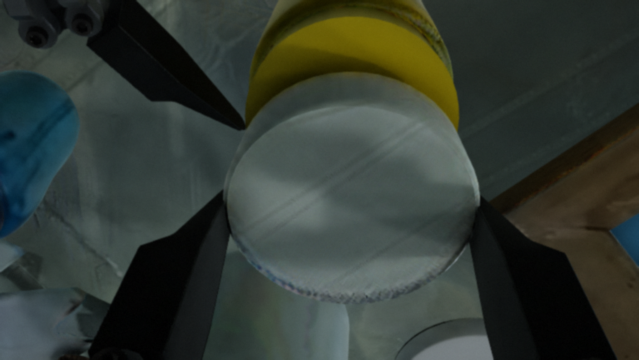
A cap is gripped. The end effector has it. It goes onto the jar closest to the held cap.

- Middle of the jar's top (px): [350, 123]
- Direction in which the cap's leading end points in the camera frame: [0.05, -0.56, 0.83]
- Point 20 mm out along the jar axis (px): [351, 161]
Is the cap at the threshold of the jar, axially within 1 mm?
No
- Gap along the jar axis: 6.1 mm
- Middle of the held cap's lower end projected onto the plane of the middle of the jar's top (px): [349, 165]
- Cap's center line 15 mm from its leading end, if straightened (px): [350, 208]
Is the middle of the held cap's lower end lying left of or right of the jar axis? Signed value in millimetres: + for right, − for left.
-0.4
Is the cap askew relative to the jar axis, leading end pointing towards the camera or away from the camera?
Towards
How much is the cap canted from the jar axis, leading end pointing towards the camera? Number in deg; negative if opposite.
5
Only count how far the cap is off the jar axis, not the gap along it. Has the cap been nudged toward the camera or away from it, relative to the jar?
Away from it
